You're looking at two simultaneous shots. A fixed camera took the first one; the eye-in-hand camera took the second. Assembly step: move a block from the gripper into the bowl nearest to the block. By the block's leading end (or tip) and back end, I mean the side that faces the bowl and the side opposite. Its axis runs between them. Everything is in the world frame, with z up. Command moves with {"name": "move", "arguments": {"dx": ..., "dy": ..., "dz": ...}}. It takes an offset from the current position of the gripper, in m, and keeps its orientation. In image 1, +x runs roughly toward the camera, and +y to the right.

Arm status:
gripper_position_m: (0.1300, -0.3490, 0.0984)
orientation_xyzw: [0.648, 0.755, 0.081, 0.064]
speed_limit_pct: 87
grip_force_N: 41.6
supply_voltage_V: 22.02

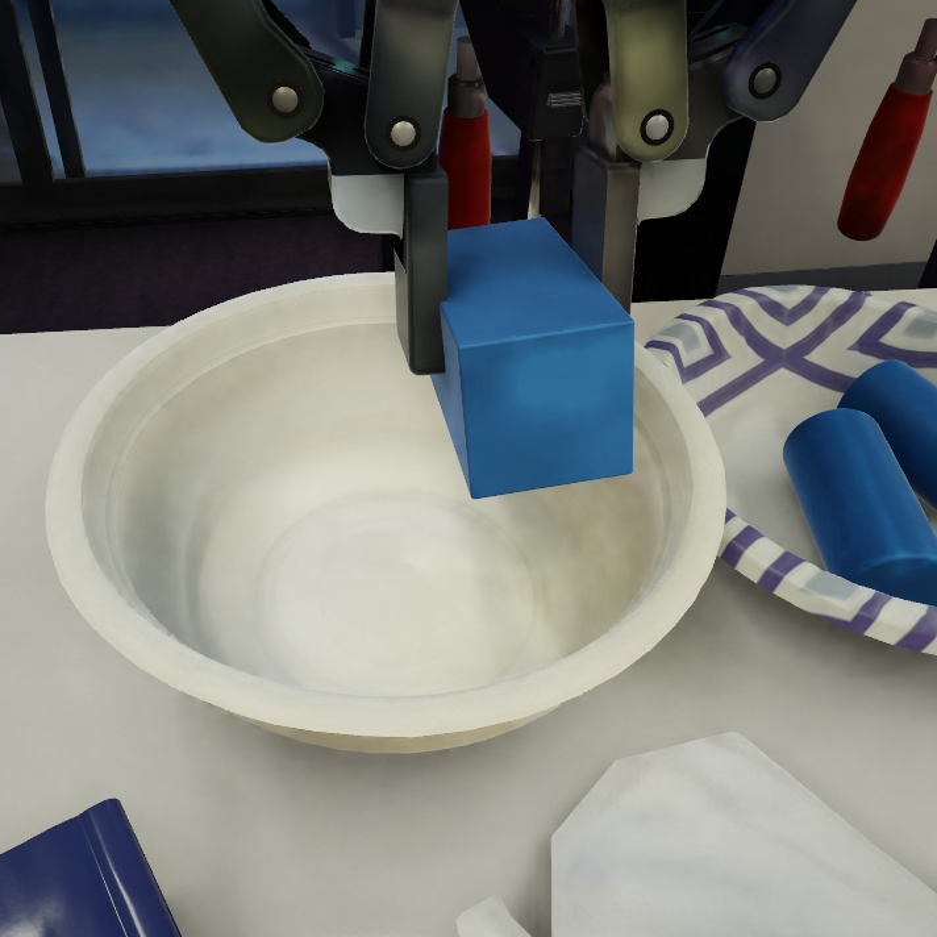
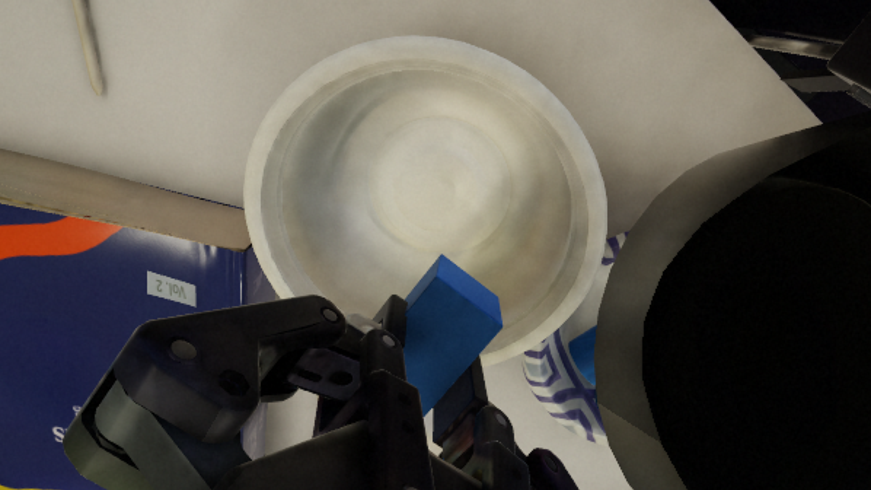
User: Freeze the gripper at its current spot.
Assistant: {"name": "move", "arguments": {"dx": 0.0000, "dy": 0.0000, "dz": 0.0000}}

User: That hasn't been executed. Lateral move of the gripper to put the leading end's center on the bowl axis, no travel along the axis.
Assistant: {"name": "move", "arguments": {"dx": -0.0183, "dy": -0.0267, "dz": 0.0000}}
